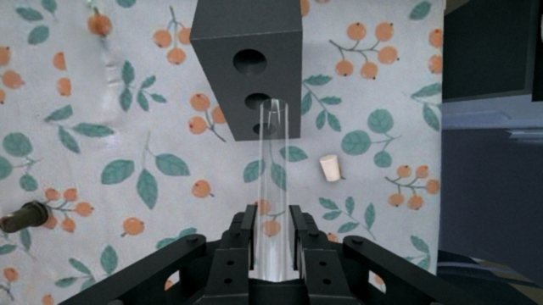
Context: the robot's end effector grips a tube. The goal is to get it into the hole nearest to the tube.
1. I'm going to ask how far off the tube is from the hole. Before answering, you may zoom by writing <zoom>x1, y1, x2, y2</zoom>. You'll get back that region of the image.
<zoom>180, 20, 330, 170</zoom>
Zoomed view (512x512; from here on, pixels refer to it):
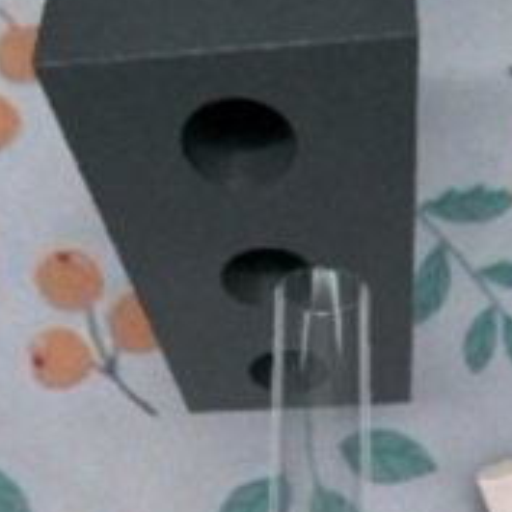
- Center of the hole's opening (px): x=268, y=279
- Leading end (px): x=321, y=291
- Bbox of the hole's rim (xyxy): [220, 247, 316, 308]
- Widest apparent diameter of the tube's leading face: 92 px
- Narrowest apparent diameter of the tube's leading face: 45 px
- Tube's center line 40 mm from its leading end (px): x=319, y=471
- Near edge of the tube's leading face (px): x=323, y=267
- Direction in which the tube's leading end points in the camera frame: [0.01, -0.95, 0.31]
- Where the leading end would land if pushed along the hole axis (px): x=321, y=274
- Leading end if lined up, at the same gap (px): x=268, y=296
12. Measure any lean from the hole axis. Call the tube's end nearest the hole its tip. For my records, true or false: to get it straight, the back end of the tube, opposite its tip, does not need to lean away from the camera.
True
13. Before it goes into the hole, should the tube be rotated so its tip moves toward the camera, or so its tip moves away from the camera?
It should be rotated so its tip moves away from the camera.
